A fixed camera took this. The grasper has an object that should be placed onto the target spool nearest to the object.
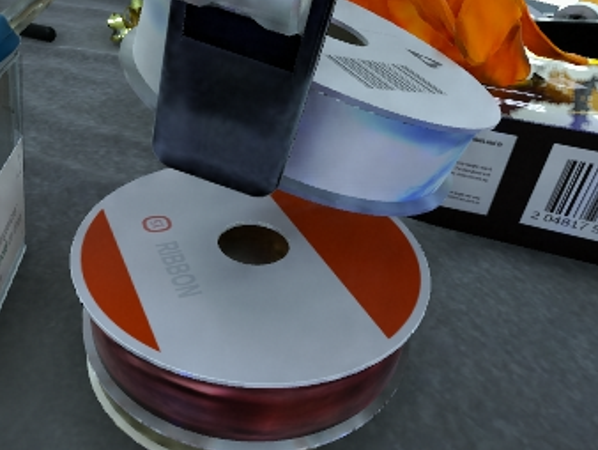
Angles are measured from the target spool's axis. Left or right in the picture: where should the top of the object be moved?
Left
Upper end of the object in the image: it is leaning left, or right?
right
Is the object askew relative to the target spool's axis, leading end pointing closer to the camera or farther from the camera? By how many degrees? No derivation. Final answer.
0 degrees
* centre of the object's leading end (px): [293, 104]
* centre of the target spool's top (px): [253, 240]
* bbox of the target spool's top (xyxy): [70, 159, 430, 383]
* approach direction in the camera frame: [-0.08, 0.82, 0.57]
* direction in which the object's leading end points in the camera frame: [-0.36, 0.75, 0.55]
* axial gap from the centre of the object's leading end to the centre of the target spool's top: 41 mm
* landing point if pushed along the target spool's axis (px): [276, 242]
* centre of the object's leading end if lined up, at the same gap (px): [267, 102]
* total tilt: 16 degrees
